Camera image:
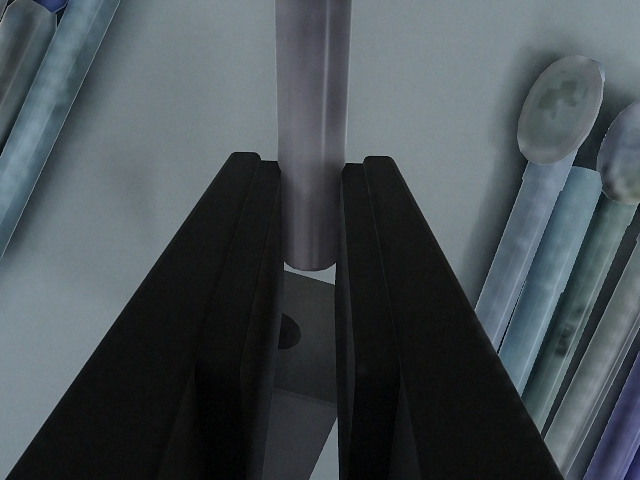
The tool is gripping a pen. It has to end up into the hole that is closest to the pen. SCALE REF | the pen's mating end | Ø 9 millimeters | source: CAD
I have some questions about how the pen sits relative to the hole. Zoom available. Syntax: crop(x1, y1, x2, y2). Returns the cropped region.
crop(200, 30, 580, 410)
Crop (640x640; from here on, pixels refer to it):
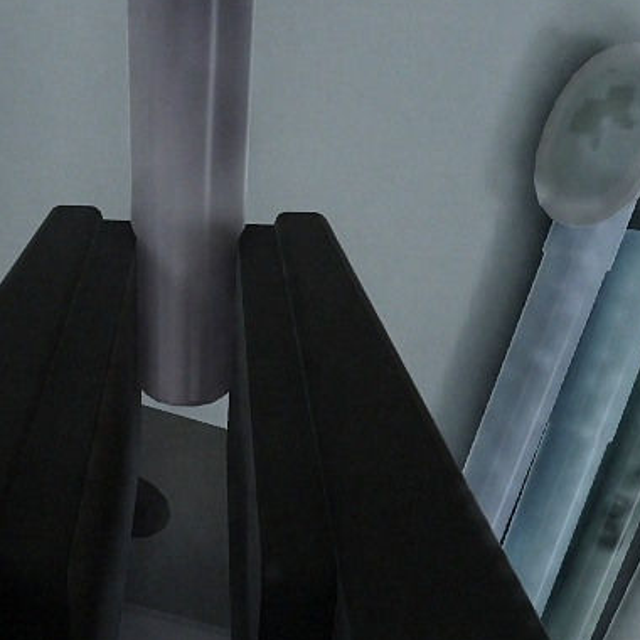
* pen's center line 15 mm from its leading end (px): (187, 215)
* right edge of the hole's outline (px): (170, 519)
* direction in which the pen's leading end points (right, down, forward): [-0.02, 0.91, 0.42]
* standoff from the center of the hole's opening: 13 mm
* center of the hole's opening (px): (117, 500)
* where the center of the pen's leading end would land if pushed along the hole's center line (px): (142, 507)
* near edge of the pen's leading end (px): (178, 411)
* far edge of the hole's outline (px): (128, 471)
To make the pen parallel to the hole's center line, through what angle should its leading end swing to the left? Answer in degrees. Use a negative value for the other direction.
+17
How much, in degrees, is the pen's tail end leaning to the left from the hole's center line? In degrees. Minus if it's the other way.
+17
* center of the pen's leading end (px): (185, 387)
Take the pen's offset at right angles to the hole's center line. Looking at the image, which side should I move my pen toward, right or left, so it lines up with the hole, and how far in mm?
Left, 2 mm
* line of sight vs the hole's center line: 55°
